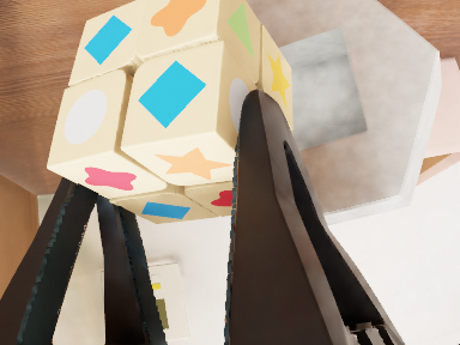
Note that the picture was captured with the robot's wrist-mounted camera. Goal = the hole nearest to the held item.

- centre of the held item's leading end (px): (223, 146)
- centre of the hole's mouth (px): (300, 93)
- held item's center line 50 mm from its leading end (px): (131, 63)
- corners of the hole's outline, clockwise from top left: (241, 60), (340, 26), (368, 131), (258, 161)
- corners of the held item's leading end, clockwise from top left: (169, 98), (291, 67), (296, 208), (155, 225)
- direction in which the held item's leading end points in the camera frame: [0.41, 0.43, 0.81]
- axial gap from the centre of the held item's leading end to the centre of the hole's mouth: 60.2 mm
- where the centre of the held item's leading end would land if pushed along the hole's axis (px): (285, 173)
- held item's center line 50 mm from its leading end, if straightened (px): (128, 103)
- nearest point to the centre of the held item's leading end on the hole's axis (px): (246, 40)
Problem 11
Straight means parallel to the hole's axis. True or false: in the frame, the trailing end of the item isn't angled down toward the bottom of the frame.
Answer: True
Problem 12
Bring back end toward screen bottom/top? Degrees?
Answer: Toward screen bottom, 13°
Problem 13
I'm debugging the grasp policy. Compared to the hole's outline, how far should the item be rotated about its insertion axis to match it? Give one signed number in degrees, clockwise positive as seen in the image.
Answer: -5°
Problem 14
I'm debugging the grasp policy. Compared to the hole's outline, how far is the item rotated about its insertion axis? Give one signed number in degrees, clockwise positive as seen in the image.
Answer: 5°
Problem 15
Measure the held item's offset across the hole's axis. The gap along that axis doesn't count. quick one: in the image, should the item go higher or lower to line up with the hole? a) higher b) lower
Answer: a
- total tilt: 13 deg
